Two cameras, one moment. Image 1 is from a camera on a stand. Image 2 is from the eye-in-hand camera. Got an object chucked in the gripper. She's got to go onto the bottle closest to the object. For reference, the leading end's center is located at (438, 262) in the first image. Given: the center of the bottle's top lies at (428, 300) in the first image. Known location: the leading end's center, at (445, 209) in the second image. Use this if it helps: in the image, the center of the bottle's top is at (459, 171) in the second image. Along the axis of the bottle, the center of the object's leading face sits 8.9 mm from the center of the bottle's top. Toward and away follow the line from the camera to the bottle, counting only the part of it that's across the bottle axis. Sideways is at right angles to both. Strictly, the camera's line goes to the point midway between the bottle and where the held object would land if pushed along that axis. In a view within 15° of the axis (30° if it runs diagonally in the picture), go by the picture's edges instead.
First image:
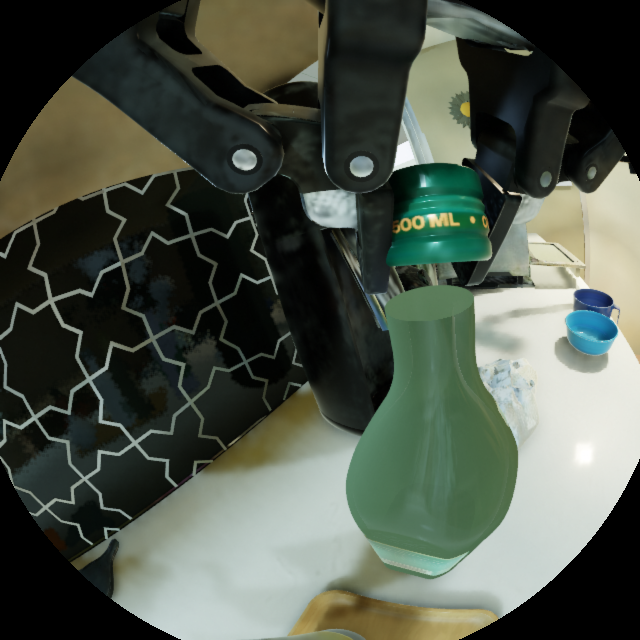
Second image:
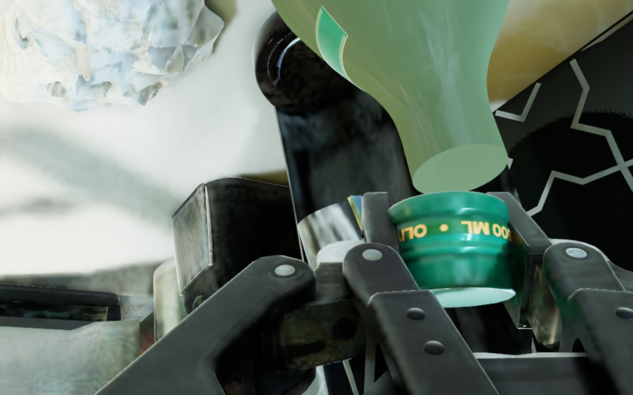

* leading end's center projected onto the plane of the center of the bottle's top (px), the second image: (436, 180)

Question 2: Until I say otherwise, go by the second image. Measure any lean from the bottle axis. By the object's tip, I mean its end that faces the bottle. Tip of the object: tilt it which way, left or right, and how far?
11° to the left

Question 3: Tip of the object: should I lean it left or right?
Left.

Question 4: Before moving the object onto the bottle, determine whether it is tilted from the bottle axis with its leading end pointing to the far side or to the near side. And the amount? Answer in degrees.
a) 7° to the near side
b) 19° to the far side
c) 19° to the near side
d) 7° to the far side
a

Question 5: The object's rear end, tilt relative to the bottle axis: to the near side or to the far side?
far side

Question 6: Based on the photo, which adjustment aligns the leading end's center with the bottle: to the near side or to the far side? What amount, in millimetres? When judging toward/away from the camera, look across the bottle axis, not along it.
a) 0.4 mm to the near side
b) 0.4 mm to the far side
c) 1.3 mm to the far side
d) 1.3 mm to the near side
d

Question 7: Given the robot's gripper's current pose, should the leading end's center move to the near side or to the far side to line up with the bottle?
near side
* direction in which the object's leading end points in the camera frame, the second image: [-0.01, -0.94, 0.33]
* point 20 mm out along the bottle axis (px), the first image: (415, 226)

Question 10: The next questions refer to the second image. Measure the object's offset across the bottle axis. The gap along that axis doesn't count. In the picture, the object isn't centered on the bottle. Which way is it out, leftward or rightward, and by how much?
Leftward, 6.3 mm

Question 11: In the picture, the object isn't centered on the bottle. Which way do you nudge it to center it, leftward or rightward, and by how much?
Rightward, 6.3 mm
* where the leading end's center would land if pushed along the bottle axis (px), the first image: (442, 292)
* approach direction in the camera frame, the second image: [-0.15, -0.86, 0.48]
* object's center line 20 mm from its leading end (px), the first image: (427, 192)
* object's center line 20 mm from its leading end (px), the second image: (451, 286)
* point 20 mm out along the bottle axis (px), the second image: (481, 239)

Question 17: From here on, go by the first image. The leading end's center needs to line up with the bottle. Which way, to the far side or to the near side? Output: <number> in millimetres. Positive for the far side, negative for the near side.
-4.9

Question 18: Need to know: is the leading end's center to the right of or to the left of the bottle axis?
right

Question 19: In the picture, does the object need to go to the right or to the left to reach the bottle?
It needs to go to the left.
